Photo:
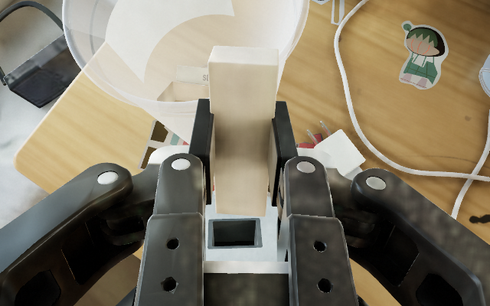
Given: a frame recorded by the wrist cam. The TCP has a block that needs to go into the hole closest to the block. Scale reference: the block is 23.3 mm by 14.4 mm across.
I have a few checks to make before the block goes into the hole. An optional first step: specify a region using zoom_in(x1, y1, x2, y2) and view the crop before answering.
zoom_in(140, 10, 380, 250)
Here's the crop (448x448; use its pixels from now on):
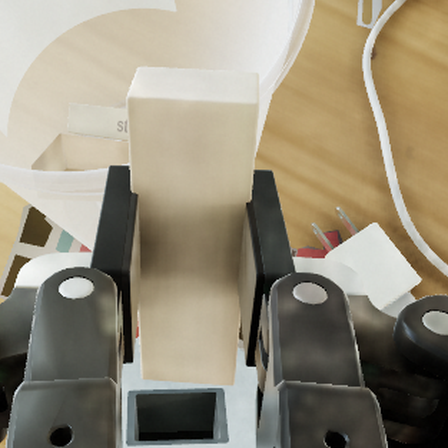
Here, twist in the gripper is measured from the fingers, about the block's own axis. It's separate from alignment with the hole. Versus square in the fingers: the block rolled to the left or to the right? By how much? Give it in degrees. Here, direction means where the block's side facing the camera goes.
5° left
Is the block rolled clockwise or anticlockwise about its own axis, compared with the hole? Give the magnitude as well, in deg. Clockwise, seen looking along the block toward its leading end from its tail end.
7° clockwise
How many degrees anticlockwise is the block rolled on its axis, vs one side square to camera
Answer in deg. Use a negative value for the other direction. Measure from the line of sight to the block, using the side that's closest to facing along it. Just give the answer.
-4
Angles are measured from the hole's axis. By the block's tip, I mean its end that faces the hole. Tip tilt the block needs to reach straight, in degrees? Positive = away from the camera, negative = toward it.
+7°
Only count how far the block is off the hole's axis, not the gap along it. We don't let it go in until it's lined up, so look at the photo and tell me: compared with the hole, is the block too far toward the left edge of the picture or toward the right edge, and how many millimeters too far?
Toward the right edge, 3.2 mm
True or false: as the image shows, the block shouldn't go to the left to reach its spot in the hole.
False
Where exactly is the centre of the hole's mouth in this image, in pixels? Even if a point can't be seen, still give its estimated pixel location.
(176, 415)
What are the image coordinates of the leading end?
(189, 362)
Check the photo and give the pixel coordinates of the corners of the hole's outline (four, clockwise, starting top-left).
(135, 394), (216, 392), (220, 438), (134, 441)
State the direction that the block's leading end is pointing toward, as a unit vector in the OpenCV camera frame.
[-0.02, 0.77, 0.63]
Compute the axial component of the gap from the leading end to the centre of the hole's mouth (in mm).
26.0
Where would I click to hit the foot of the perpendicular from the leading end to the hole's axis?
(177, 364)
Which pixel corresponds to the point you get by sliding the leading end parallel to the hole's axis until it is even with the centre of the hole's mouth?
(188, 414)
